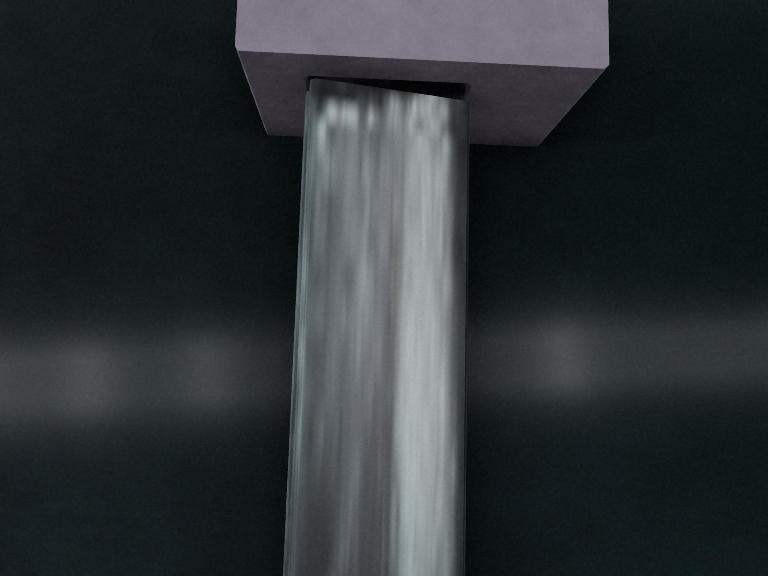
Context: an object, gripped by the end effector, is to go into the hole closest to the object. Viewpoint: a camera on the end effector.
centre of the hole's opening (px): x=387, y=89
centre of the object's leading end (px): x=388, y=98
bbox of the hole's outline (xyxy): [304, 75, 472, 103]
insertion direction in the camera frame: [0.02, -0.99, 0.12]
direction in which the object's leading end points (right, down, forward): [0.03, -0.99, 0.13]
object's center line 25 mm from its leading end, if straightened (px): x=384, y=247
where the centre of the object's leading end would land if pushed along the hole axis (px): x=388, y=80
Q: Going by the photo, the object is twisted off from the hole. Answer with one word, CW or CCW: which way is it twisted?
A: CW
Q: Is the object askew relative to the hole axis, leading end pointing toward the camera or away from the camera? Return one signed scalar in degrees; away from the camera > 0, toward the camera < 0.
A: 1
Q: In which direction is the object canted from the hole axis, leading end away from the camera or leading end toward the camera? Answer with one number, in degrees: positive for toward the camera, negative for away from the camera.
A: -1
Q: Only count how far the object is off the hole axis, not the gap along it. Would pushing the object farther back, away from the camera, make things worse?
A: No
